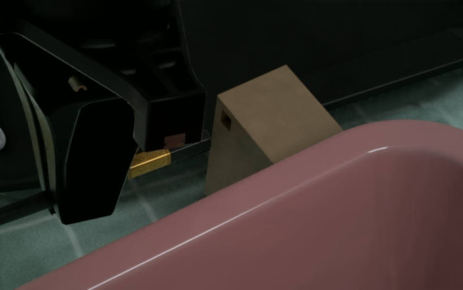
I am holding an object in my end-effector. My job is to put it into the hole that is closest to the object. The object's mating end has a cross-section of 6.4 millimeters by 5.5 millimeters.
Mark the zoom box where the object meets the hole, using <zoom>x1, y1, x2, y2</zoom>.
<zoom>140, 80, 240, 180</zoom>
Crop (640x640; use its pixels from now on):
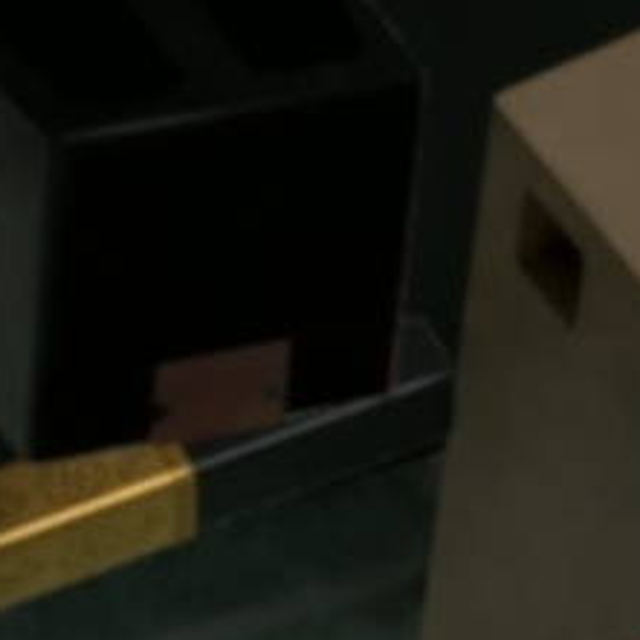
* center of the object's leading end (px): [441, 373]
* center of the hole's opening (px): [549, 258]
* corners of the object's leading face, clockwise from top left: [422, 308], [463, 371], [460, 438], [420, 374]
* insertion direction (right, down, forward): [0.83, -0.38, 0.41]
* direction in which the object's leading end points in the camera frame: [0.89, -0.34, 0.31]
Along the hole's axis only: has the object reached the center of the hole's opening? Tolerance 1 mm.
no
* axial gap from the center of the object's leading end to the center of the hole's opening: 0.80 cm
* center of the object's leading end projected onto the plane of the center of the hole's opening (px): [550, 323]
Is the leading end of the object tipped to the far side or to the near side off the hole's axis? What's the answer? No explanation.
near side
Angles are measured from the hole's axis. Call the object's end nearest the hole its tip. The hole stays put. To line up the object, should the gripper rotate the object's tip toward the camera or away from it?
Rotate the tip 6° away from the camera.
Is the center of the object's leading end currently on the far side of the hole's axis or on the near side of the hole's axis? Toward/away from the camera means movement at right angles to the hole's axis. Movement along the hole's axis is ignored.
far side
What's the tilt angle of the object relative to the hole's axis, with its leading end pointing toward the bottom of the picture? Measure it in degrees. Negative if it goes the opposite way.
4
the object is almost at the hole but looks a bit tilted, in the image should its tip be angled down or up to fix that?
its tip should be angled up.
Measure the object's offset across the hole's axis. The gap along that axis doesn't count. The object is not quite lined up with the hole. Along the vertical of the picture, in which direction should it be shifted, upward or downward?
Upward
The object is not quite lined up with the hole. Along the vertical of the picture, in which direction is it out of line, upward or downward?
Downward
